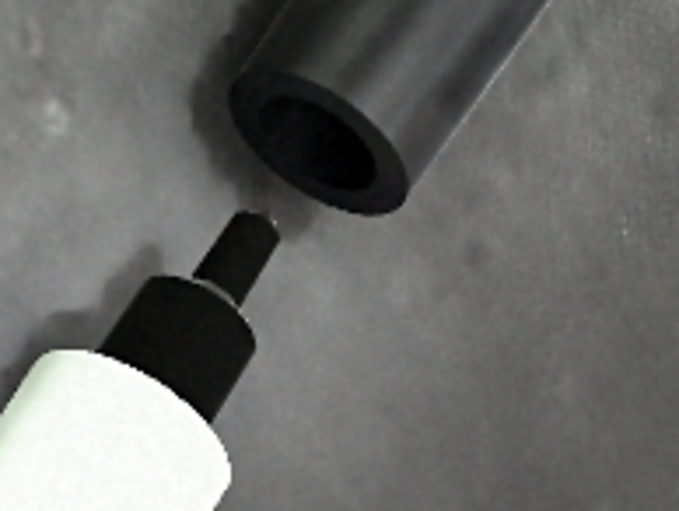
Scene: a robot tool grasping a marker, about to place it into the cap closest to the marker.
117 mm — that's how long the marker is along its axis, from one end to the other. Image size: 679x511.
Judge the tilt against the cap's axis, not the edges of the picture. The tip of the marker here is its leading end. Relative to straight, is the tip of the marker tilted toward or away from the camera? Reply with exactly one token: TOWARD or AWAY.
AWAY

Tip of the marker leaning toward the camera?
No

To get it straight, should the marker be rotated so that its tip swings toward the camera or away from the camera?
Toward the camera

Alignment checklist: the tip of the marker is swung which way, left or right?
left

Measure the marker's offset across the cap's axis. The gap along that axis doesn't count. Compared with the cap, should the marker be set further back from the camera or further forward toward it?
Further back
